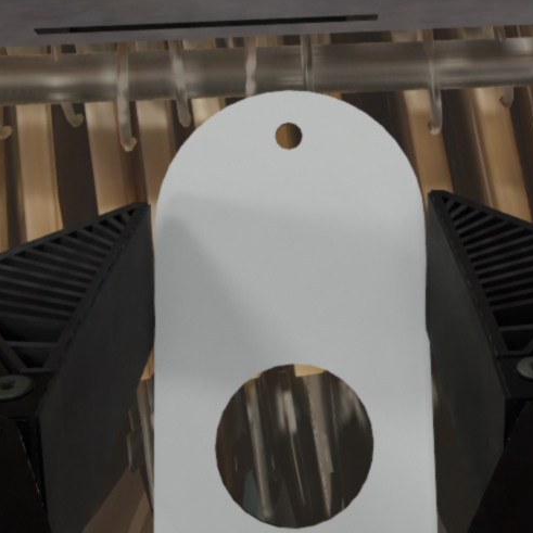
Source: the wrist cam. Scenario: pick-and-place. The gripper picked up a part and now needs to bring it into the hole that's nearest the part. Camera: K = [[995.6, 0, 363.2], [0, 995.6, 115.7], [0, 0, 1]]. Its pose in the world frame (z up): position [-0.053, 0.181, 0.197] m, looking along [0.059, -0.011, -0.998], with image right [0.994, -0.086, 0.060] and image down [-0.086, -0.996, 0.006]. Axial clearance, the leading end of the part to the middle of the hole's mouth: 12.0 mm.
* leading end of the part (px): (288, 91)
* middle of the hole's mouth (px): (208, 24)
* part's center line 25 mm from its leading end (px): (290, 222)
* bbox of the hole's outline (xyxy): [65, 16, 346, 32]
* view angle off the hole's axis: 72°
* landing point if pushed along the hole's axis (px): (285, 30)
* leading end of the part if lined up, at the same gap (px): (209, 87)
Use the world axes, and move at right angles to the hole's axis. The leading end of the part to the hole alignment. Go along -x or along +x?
-x
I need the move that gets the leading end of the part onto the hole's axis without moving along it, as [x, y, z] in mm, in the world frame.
[-14.2, 1.9, 5.7]
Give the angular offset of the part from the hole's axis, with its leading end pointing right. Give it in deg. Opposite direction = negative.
1
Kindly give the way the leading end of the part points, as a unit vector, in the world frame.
[0.06, 0.98, -0.17]
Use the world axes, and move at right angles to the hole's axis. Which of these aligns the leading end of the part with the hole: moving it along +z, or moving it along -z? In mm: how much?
6 mm +z
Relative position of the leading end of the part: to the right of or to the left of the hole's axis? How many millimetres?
15 mm right
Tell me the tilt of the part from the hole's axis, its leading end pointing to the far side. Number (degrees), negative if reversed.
-3
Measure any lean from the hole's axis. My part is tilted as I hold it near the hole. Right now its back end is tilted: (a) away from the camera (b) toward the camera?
a
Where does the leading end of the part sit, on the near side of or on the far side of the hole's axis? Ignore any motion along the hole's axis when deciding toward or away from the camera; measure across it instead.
far side
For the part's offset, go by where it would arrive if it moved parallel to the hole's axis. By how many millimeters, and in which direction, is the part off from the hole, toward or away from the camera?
5 mm away from the camera
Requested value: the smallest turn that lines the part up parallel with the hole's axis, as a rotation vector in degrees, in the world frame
[-3, 0, 1]
